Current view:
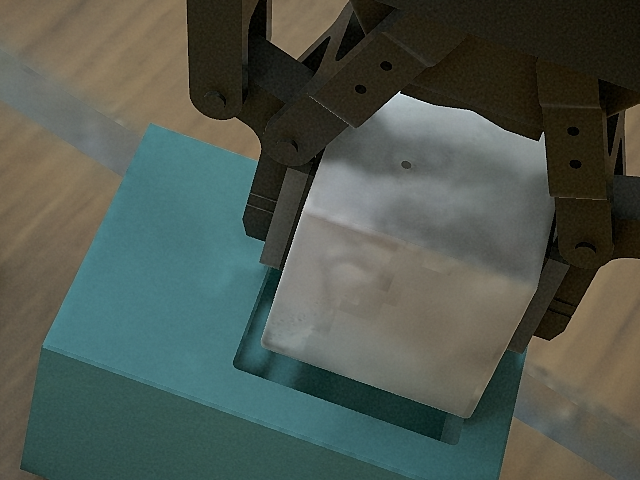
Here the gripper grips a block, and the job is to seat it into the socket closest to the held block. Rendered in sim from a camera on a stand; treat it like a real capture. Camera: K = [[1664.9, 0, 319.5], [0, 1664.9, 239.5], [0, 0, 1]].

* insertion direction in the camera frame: [-0.23, 0.64, 0.74]
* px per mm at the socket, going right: 4.0
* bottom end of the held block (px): [388, 303]
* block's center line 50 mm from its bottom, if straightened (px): [444, 171]
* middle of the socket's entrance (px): [371, 319]
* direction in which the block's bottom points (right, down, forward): [-0.21, 0.62, 0.75]

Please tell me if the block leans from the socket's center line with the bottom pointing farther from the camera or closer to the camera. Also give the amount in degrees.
farther, 1°

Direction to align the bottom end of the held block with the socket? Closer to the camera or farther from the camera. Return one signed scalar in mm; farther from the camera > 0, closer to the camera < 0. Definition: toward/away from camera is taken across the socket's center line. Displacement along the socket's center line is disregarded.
-4.5

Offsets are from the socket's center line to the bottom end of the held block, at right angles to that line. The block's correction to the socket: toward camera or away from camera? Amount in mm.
Toward camera, 4.5 mm.
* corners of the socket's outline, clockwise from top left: [292, 203], [498, 276], [457, 447], [230, 366]
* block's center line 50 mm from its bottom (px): [441, 173]

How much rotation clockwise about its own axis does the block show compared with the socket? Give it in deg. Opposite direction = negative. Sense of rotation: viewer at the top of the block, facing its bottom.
0
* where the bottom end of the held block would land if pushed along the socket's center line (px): [385, 311]
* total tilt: 1°
